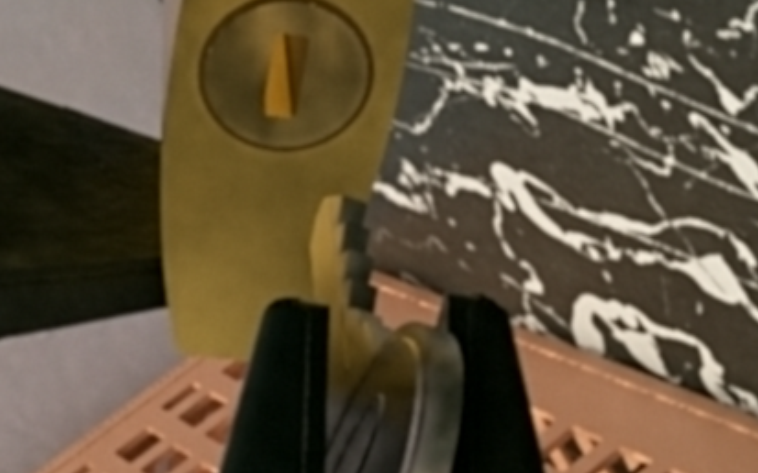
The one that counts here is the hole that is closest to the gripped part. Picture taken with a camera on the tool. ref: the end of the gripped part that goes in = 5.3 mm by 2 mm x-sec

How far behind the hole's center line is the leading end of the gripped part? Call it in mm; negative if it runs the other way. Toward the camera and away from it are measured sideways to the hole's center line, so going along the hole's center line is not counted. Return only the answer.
+4.9

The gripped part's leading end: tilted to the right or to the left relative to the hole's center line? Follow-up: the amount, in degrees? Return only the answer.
Right, 0.4 deg

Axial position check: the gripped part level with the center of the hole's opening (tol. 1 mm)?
No

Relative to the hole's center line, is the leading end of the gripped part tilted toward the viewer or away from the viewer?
Away

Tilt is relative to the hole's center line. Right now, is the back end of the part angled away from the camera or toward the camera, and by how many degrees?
Toward the camera, 2.8 degrees

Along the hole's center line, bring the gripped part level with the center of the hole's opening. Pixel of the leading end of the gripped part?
(322, 135)

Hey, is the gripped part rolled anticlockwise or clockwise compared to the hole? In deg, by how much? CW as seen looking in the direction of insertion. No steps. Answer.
Clockwise, 11.2 deg

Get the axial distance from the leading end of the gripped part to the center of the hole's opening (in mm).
10.4 mm

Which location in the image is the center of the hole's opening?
(286, 75)

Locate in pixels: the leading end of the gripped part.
(332, 211)

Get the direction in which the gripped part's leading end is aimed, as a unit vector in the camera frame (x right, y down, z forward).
[0.00, -0.46, 0.89]
